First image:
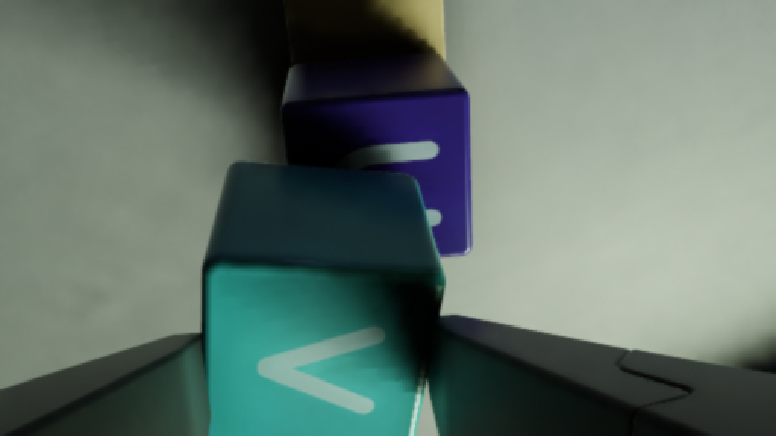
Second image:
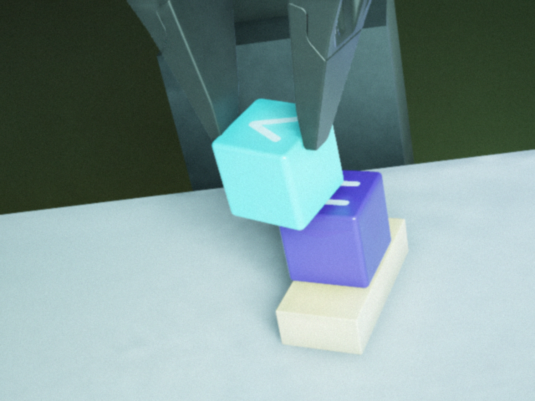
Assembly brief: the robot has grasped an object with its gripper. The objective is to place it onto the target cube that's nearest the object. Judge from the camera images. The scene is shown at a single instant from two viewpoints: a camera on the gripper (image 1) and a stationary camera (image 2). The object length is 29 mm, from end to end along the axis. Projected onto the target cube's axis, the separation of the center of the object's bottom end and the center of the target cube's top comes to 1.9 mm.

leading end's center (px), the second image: (288, 198)
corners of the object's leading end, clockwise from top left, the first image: (227, 156), (419, 171), (394, 323), (223, 314)
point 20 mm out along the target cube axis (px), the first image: (392, 239)
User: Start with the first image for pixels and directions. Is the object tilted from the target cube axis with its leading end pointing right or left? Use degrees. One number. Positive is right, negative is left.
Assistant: -0.5
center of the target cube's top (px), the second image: (329, 190)
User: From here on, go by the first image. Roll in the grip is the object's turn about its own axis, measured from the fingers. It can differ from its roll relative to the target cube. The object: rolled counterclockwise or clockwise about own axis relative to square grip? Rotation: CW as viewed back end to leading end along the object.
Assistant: clockwise
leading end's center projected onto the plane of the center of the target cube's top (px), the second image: (289, 203)
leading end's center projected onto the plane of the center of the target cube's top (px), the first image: (317, 241)
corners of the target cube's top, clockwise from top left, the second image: (304, 166), (383, 170), (356, 218), (273, 212)
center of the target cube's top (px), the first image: (381, 185)
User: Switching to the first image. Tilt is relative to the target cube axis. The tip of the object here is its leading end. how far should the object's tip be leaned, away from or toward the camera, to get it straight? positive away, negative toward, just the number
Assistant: +4.4°
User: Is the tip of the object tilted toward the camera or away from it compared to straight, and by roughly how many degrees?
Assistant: Toward the camera, 4.4°
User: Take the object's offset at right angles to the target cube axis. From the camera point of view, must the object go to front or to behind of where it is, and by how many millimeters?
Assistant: To front, 9.0 mm
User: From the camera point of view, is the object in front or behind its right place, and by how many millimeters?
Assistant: Behind, 9.0 mm
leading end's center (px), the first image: (317, 246)
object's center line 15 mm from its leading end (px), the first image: (317, 299)
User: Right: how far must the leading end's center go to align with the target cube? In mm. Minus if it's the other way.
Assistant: 11.0
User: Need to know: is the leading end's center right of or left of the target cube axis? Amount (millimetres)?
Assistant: 11.0 mm left
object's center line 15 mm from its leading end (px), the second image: (279, 162)
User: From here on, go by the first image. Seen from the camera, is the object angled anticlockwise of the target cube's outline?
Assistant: No
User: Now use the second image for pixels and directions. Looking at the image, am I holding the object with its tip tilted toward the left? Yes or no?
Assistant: No
